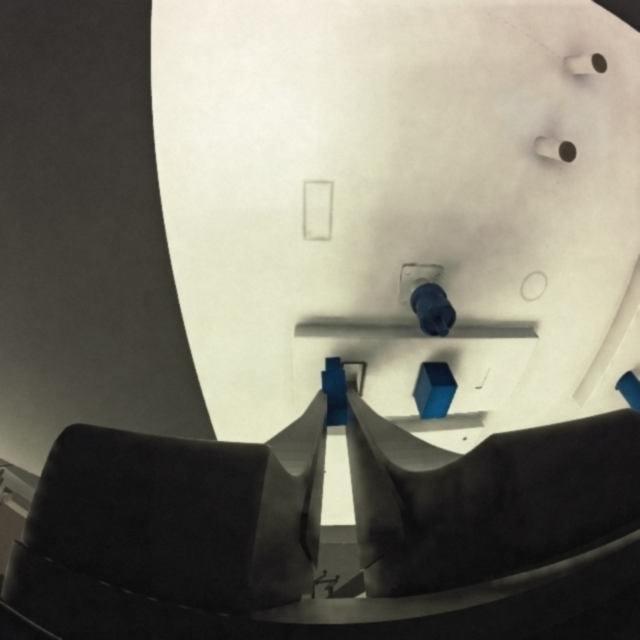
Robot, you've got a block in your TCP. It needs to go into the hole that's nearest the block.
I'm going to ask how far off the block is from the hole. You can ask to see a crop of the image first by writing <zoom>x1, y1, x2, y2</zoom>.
<zoom>300, 320, 410, 430</zoom>
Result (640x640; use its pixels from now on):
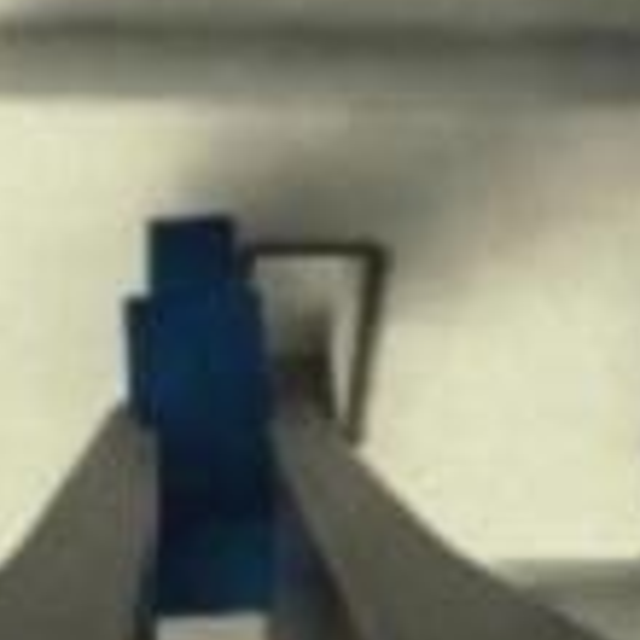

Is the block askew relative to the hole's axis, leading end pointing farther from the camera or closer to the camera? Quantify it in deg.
Farther, 1°

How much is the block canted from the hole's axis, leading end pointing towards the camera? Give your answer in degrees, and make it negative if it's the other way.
-1

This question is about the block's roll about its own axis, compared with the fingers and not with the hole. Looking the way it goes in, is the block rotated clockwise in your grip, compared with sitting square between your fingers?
No

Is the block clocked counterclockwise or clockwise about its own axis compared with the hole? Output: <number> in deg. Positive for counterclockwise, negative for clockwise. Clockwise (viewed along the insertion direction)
8

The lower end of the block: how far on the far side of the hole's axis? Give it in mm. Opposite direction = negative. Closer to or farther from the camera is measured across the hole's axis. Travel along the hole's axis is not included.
-6

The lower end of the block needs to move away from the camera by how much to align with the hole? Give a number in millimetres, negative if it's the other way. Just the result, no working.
6

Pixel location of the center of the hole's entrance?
(301, 356)

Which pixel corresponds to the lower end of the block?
(201, 306)

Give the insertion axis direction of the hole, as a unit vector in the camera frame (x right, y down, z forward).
[-0.01, -0.55, 0.83]

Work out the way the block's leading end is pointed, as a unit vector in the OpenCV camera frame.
[0.01, -0.54, 0.84]

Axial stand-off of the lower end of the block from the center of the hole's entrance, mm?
0 mm

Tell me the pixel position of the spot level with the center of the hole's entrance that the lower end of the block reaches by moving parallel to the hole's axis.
(201, 303)

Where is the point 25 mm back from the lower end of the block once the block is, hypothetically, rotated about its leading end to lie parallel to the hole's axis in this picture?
(216, 563)

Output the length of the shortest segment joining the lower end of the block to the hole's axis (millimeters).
10 mm
